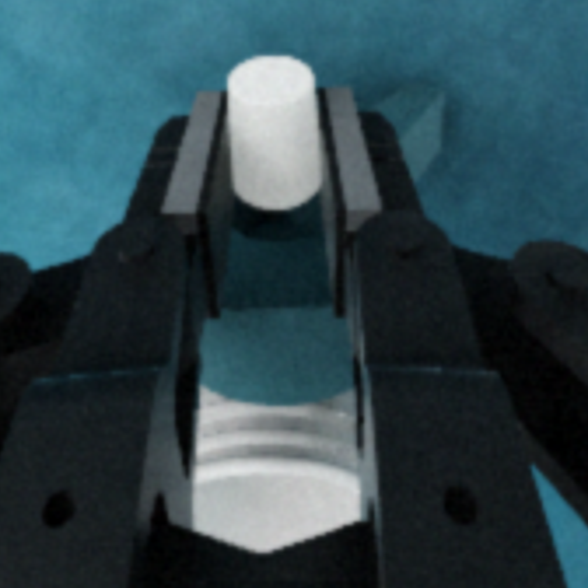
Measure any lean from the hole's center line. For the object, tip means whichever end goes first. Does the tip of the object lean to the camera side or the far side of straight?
It leans to the far side, by 13°.

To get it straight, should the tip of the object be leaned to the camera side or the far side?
Lean it 13° to the camera side.

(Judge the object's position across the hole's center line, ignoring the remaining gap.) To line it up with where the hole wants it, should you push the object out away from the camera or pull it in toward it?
Push out

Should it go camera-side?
No.
